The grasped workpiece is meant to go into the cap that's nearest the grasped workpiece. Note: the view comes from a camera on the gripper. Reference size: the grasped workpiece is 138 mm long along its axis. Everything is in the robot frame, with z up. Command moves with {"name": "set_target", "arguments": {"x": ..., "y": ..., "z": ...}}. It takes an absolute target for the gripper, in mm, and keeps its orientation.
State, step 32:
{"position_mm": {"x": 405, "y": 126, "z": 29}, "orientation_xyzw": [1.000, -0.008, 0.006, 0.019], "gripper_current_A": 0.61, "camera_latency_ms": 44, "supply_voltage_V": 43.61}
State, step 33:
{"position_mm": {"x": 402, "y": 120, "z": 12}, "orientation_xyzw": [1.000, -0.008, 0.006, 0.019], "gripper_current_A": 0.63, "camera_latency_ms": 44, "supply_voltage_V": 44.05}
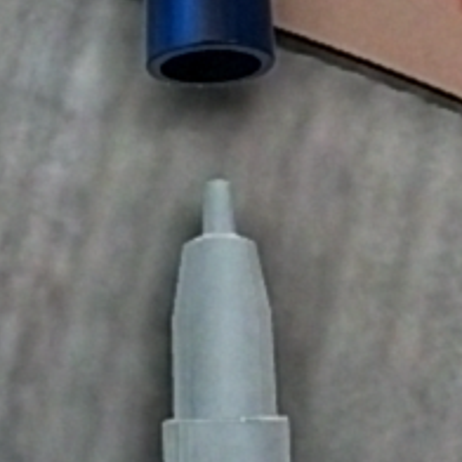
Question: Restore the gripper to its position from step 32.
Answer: {"name": "set_target", "arguments": {"x": 405, "y": 126, "z": 29}}
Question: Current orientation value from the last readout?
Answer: [1.000, -0.008, 0.006, 0.019]
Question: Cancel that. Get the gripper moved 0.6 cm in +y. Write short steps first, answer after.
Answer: Now at {"x": 402, "y": 120, "z": 12}
Move by {"x": 0, "y": 6, "z": 0}
x: 402 + 0 = 402
y: 120 + 6 = 126
z: 12 + 0 = 12
Final answer: {"name": "set_target", "arguments": {"x": 402, "y": 126, "z": 12}}
